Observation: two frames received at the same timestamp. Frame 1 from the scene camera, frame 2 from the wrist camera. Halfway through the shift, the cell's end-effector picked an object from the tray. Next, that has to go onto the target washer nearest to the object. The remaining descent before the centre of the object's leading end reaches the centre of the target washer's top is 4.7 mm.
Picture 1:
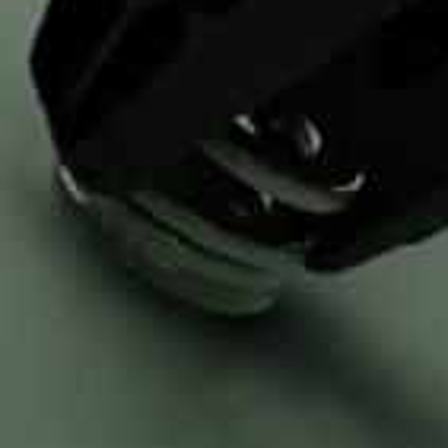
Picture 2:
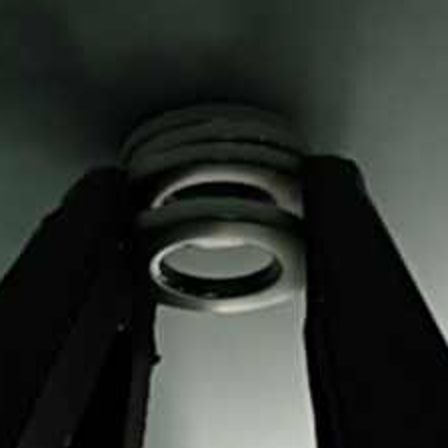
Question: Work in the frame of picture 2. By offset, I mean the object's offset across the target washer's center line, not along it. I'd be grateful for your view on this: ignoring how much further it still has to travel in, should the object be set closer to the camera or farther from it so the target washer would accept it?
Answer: farther
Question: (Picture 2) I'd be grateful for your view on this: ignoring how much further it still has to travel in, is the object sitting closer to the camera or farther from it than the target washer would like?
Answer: closer
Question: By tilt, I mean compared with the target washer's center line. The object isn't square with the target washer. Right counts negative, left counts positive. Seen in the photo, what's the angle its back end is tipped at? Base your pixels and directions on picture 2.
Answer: 2°
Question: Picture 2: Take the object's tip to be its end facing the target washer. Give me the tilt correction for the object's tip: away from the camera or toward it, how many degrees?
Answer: Toward the camera, 5°
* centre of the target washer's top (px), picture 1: (206, 167)
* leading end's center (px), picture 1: (242, 121)
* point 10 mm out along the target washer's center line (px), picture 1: (278, 58)
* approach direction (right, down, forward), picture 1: [-0.51, 0.77, 0.39]
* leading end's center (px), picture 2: (218, 251)
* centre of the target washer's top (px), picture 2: (217, 210)
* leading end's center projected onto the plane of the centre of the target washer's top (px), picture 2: (217, 207)
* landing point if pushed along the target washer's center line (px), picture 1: (209, 172)
